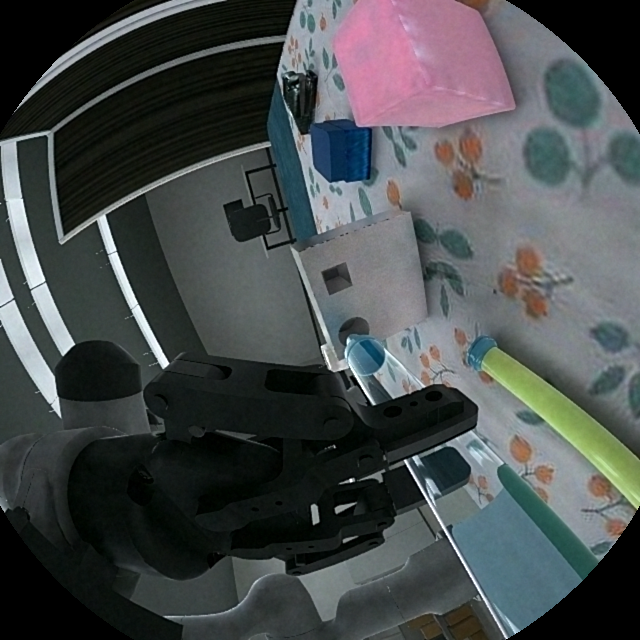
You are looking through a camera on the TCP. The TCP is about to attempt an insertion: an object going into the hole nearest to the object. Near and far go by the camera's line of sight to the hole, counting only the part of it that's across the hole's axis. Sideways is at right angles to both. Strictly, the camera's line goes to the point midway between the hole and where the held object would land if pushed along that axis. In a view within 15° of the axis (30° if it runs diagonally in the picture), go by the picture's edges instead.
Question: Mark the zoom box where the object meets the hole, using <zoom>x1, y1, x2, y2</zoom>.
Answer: <zoom>290, 300, 450, 460</zoom>
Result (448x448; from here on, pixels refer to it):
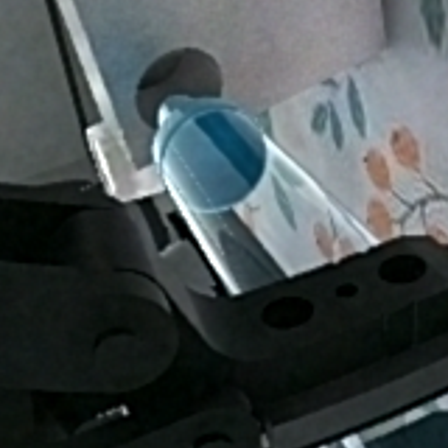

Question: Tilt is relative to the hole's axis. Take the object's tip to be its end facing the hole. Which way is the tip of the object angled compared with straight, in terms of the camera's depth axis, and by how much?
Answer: Away from the camera, 15°

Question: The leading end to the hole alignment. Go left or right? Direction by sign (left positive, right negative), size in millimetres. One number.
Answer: -5.5

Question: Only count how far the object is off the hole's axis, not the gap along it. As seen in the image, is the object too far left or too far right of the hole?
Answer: Too far left

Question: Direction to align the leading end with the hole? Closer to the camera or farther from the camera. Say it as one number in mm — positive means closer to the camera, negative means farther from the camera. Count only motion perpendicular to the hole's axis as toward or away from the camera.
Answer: 4.3

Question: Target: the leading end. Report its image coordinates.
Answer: x=176, y=112

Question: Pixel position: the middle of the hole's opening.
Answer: x=180, y=91

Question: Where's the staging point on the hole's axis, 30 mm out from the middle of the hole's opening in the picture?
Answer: x=218, y=136

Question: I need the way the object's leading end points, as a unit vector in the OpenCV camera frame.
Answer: [-0.12, -0.22, 0.97]

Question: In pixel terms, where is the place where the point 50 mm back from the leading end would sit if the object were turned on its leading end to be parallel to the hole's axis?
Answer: x=243, y=196

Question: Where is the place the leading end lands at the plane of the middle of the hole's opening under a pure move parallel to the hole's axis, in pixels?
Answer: x=174, y=110

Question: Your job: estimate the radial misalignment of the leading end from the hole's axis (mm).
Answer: 6.9 mm
